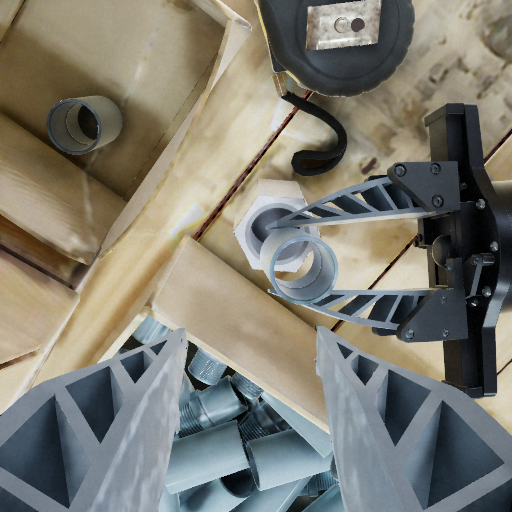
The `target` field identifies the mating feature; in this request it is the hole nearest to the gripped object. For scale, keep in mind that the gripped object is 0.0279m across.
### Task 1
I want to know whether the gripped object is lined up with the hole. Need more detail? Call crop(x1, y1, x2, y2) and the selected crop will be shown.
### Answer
crop(210, 160, 360, 310)
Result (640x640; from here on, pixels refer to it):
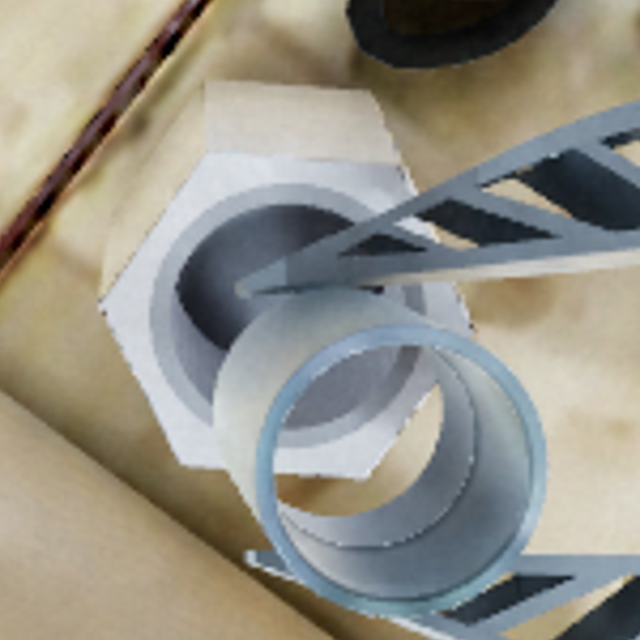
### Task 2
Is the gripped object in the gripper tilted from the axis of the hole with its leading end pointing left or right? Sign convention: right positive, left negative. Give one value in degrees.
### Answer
-6
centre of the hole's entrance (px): (287,318)
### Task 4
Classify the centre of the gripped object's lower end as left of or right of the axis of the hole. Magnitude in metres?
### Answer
right, 0.004 m
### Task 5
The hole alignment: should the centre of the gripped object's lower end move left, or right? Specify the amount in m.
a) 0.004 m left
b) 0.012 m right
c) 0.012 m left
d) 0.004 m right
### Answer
a
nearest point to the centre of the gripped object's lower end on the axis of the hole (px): (298,401)
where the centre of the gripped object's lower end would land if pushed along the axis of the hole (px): (320,327)
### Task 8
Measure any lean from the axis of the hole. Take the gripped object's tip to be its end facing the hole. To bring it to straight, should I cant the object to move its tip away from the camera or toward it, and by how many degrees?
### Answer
Tip toward the camera, 10°
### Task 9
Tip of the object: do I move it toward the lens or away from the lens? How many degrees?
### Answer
Toward the lens, 10°
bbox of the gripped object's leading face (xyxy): [213, 287, 457, 532]
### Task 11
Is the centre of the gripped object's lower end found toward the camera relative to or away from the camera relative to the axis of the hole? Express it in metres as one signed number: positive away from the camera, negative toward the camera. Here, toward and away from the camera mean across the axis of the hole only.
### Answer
0.002
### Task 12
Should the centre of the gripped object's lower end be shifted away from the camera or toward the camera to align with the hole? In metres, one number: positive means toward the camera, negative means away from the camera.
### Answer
0.002
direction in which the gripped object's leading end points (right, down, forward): [-0.07, -0.12, 0.99]
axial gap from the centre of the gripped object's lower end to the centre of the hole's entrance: 0.035 m
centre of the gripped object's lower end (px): (335,410)
